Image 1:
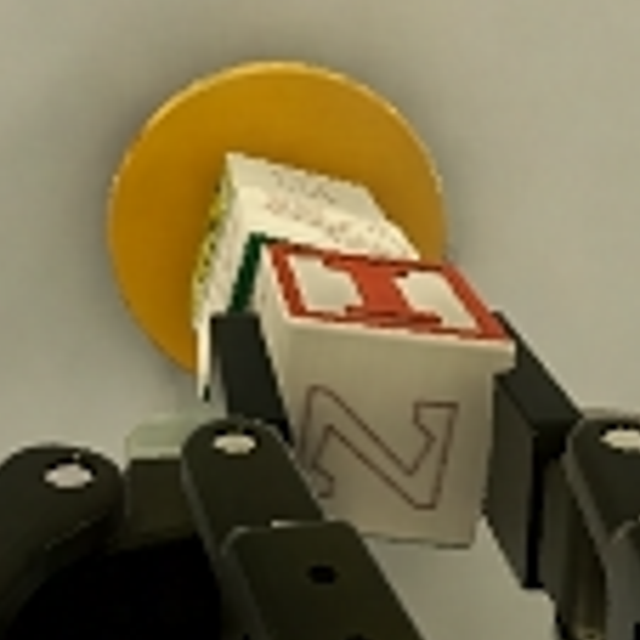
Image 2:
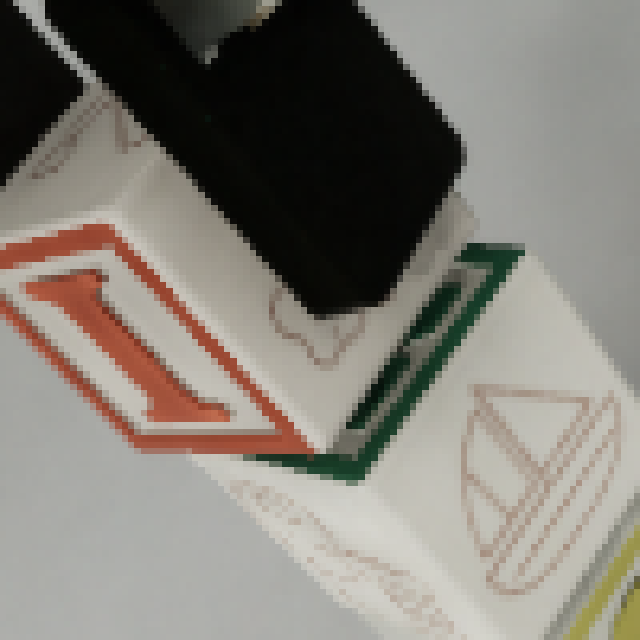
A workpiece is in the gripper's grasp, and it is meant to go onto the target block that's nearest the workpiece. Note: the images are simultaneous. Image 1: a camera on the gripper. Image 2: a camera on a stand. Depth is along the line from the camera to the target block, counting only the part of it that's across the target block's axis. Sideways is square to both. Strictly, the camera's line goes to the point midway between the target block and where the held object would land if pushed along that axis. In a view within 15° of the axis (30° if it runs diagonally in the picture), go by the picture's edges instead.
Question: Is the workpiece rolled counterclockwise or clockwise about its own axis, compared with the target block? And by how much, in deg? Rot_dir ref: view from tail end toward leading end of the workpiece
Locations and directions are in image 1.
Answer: Counterclockwise, 7 degrees

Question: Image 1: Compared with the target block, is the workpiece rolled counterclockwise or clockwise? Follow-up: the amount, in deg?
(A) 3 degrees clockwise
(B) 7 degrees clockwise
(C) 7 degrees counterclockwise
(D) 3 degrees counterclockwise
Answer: C

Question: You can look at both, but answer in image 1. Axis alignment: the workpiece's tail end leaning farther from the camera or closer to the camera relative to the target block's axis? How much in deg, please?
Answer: Farther, 3 degrees

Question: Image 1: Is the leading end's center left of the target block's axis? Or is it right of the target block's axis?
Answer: Right

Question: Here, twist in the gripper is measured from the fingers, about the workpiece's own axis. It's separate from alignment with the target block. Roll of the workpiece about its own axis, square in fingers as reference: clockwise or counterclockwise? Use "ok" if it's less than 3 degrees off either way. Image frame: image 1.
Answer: Clockwise

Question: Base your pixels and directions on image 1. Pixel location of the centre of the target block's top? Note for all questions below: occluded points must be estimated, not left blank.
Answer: (314, 340)

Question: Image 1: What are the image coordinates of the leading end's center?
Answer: (342, 343)

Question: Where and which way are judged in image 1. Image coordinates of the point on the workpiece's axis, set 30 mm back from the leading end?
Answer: (382, 438)

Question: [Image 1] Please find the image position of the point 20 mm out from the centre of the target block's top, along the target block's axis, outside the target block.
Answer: (330, 391)

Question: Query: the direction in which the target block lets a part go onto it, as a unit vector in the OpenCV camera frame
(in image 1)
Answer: [0.07, -0.18, 0.98]

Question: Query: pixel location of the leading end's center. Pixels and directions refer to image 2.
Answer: (306, 342)

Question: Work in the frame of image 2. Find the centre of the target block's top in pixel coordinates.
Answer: (346, 345)

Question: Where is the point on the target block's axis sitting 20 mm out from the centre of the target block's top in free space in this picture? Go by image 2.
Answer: (221, 204)

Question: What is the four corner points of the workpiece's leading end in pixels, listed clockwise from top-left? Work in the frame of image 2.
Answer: (289, 250), (487, 223), (328, 461), (139, 458)

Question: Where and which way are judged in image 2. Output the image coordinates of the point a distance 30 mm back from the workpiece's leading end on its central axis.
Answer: (113, 121)

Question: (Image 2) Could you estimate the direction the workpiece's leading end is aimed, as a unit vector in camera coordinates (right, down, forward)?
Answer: [0.58, 0.56, 0.60]

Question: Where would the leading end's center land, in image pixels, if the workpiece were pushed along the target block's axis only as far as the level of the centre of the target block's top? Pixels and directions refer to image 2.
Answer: (314, 351)

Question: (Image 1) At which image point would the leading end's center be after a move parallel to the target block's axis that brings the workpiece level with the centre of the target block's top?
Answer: (341, 340)
